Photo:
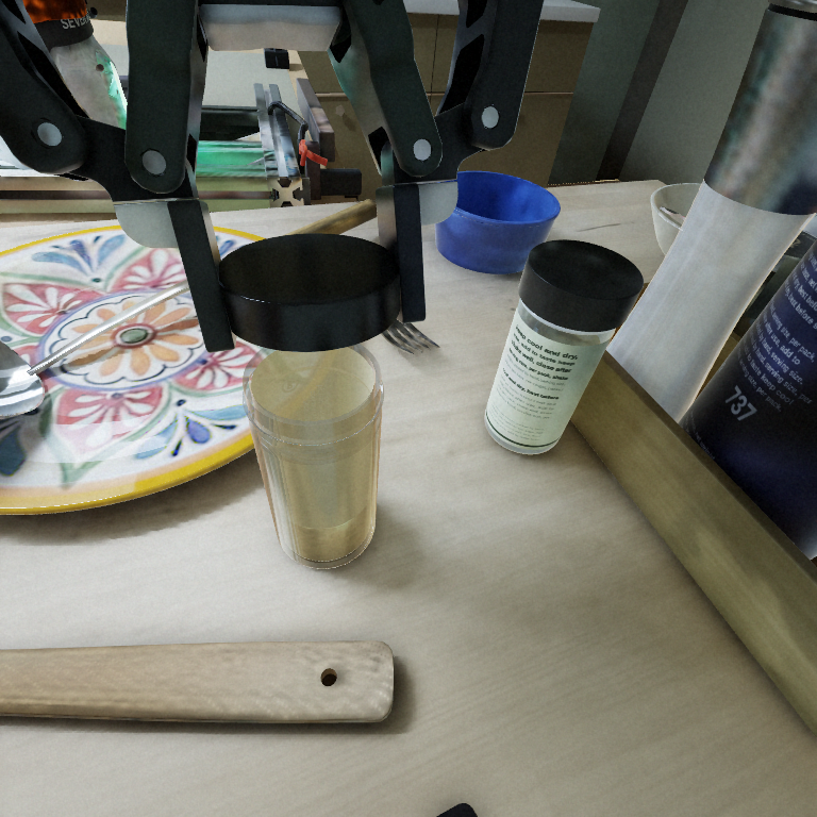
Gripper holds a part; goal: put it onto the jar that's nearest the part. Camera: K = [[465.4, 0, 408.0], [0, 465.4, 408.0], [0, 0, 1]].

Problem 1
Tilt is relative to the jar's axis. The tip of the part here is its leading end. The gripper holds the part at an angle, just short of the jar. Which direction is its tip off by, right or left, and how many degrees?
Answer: Right, 2 degrees
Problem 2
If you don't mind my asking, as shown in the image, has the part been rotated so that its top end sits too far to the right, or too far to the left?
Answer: Its top end sits 2° too far to the left.
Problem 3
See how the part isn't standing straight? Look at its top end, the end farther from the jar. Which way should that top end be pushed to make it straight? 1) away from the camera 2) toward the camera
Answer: 2
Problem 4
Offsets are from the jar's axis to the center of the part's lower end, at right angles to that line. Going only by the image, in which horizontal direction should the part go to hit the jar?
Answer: Leftward
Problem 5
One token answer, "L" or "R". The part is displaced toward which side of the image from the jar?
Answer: R
